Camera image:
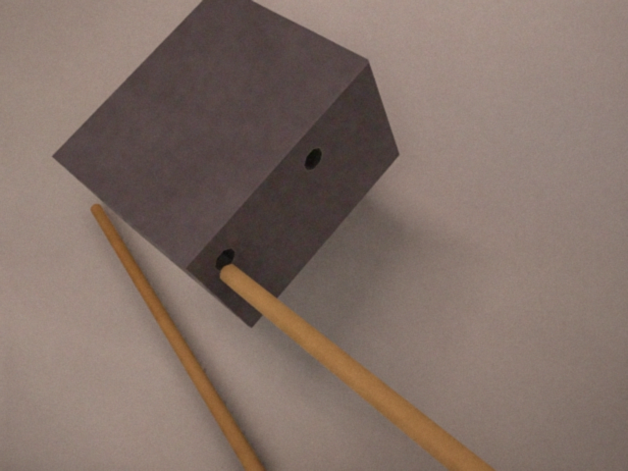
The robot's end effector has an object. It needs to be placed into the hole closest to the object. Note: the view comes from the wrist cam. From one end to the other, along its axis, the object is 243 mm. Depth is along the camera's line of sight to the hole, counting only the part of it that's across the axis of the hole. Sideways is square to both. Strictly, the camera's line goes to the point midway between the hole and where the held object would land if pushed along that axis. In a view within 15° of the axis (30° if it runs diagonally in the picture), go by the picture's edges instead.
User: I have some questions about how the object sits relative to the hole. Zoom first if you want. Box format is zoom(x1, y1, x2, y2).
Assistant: zoom(190, 210, 300, 320)
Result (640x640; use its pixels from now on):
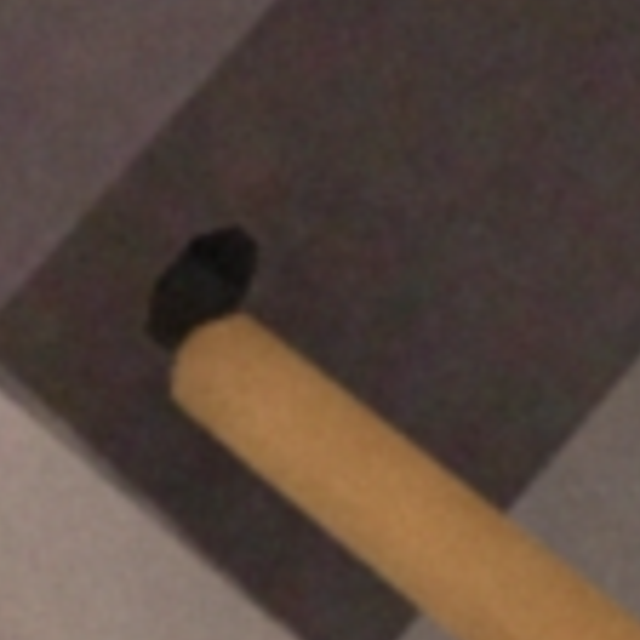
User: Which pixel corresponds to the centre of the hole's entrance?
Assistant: x=202, y=288
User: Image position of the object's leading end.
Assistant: x=200, y=350
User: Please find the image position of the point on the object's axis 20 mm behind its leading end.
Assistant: x=541, y=626
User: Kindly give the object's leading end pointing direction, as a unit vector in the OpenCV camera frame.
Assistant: [-0.72, -0.51, 0.47]
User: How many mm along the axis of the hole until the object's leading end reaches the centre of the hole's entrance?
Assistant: 1.4 mm
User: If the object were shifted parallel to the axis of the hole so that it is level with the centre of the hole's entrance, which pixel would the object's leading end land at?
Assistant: x=177, y=331
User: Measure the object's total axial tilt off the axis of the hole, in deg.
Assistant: 1.2°
